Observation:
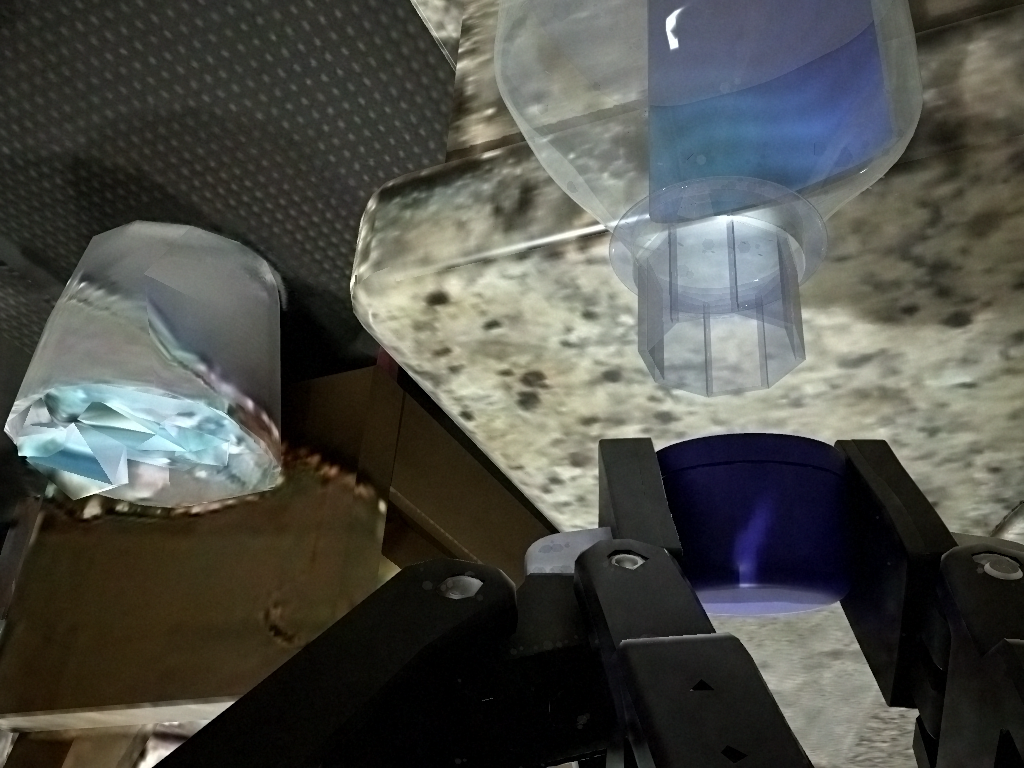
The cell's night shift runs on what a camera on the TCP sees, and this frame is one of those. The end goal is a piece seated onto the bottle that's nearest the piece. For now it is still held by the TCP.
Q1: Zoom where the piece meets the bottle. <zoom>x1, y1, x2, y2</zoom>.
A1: <zoom>510, 300, 940, 730</zoom>
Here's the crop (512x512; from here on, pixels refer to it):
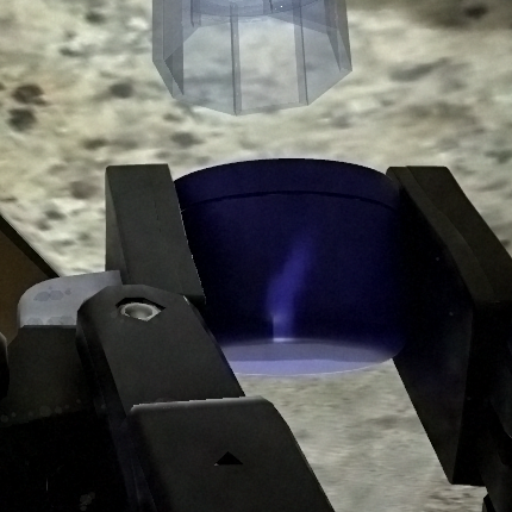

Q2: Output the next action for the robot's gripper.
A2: Tilt the piece's back end 10° to the near side, pivoting on its leading end. Shift the piece 2.3 mm left and 14.3 mm to the near side. Then push it straight on.

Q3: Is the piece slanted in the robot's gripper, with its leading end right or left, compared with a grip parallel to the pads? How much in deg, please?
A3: right, 1°
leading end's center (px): x=277, y=194
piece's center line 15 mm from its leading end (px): x=283, y=313
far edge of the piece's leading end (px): x=278, y=226
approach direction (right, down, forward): [0.06, -0.85, 0.52]
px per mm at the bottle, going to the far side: 4.5
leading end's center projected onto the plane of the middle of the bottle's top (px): x=273, y=124
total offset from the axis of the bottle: 14.4 mm
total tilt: 10°
